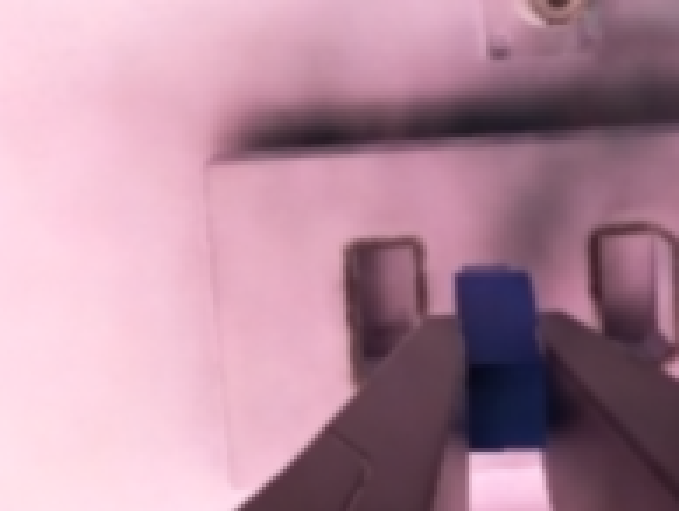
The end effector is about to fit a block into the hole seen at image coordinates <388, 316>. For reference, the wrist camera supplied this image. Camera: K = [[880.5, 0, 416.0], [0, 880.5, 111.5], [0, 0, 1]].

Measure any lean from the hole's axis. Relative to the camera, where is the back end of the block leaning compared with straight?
Toward the camera
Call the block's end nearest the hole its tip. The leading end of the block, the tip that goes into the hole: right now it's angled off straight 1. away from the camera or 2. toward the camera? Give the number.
1
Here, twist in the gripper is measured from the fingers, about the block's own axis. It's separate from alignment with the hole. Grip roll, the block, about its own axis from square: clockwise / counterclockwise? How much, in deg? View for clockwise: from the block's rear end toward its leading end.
Clockwise, 1.1 degrees
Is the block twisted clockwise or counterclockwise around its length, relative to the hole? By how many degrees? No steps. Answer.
Clockwise, 2.0 degrees
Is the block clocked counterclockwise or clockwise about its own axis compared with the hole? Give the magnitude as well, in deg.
Clockwise, 2.0 degrees
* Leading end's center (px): (486, 329)
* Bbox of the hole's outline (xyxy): [352, 244, 422, 387]
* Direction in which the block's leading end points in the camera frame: [0.00, -0.07, 1.00]
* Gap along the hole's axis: 0.0074 m
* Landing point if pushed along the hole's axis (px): (480, 311)
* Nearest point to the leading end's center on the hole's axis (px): (388, 335)
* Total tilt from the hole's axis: 2.9 degrees
